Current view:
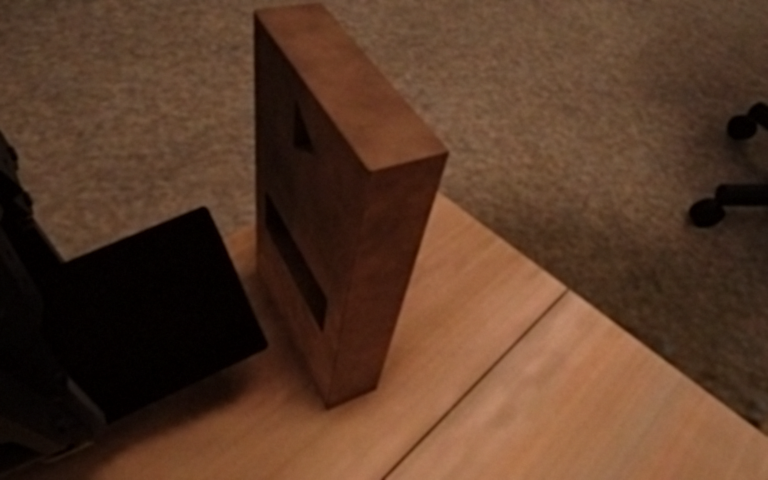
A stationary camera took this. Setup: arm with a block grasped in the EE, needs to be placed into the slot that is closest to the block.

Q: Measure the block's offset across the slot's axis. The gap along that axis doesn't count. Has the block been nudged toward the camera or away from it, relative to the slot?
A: Toward it
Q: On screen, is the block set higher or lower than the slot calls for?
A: higher
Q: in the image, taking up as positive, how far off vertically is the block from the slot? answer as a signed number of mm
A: +1 mm
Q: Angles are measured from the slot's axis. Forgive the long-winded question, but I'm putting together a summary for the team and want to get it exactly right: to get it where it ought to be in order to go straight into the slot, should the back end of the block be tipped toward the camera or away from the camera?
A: Toward
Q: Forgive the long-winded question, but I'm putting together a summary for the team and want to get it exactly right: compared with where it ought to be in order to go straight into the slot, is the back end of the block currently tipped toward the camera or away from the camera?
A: Away
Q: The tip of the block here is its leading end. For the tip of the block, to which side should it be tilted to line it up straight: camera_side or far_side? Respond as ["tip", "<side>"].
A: ["tip", "far_side"]
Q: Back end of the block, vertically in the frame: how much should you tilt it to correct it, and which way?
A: 7°, up
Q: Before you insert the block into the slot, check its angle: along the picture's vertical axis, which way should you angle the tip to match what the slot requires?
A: Down
